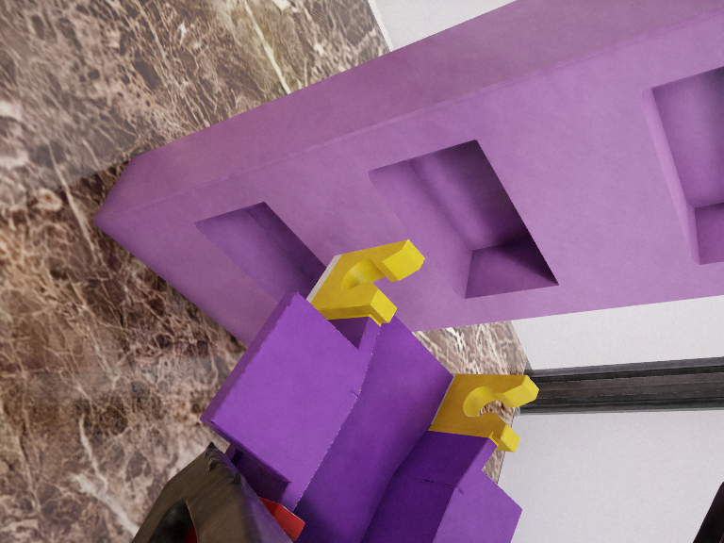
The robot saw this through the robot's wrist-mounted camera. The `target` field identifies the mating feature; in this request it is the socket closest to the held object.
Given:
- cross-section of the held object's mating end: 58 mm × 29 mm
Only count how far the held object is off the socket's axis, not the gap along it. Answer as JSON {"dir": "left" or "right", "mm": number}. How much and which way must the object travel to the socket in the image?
{"dir": "right", "mm": 4}

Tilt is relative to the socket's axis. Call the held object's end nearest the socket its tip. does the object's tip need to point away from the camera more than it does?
yes

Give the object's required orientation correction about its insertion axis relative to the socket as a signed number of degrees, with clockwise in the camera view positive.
12°

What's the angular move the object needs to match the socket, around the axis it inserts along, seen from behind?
12 degrees clockwise

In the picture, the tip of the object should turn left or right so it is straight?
left

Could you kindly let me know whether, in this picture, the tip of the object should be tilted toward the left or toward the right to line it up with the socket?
The tip should be tilted toward the left.
